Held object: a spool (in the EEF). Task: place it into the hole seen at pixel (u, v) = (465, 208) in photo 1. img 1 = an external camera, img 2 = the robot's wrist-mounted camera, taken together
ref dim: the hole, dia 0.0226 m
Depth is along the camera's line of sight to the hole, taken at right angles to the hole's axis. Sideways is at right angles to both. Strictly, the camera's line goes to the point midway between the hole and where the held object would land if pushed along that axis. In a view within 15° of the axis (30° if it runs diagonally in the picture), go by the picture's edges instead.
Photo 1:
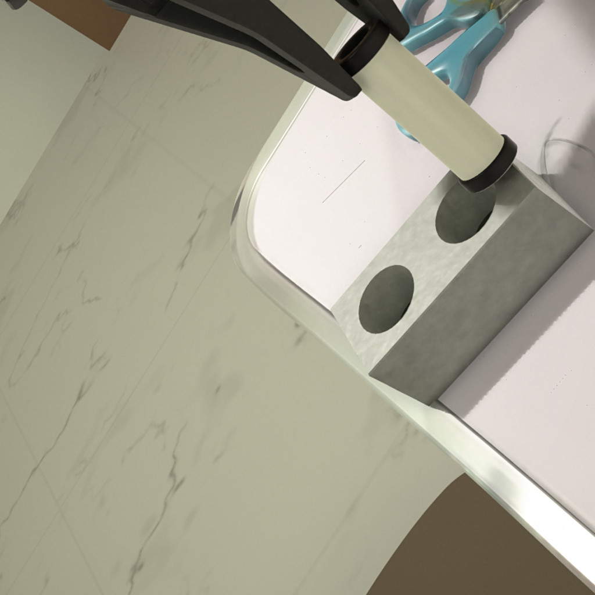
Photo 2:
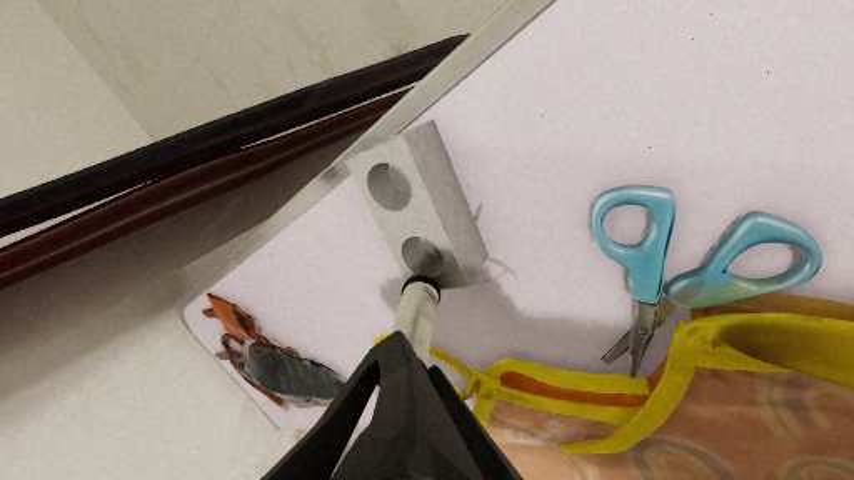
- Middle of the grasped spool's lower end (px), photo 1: (493, 169)
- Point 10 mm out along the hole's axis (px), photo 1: (442, 193)
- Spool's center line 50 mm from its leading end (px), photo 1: (367, 48)
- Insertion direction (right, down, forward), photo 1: [0.72, 0.39, 0.57]
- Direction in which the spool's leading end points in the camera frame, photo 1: [0.73, 0.62, 0.30]
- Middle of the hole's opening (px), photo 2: (422, 257)
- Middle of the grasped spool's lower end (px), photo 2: (422, 290)
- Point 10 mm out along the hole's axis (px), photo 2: (411, 269)
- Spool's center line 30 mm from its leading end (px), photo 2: (412, 334)
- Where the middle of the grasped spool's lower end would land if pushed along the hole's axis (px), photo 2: (427, 283)
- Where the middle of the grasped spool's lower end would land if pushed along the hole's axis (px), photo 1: (505, 177)
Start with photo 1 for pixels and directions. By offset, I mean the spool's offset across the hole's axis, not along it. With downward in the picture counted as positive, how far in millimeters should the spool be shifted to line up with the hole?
+13.8 mm
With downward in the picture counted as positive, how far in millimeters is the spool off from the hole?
-13.8 mm
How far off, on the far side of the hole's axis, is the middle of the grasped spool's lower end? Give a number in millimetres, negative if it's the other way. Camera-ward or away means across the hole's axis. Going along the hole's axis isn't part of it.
-6.3
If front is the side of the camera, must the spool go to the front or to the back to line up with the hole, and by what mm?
To the back, 6.3 mm.
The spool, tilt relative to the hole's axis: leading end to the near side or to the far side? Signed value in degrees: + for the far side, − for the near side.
-19
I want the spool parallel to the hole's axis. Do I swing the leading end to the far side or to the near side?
Far side
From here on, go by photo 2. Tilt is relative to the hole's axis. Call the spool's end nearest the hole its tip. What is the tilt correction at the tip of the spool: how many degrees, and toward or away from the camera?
14° toward the camera
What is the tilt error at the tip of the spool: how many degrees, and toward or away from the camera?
14° away from the camera
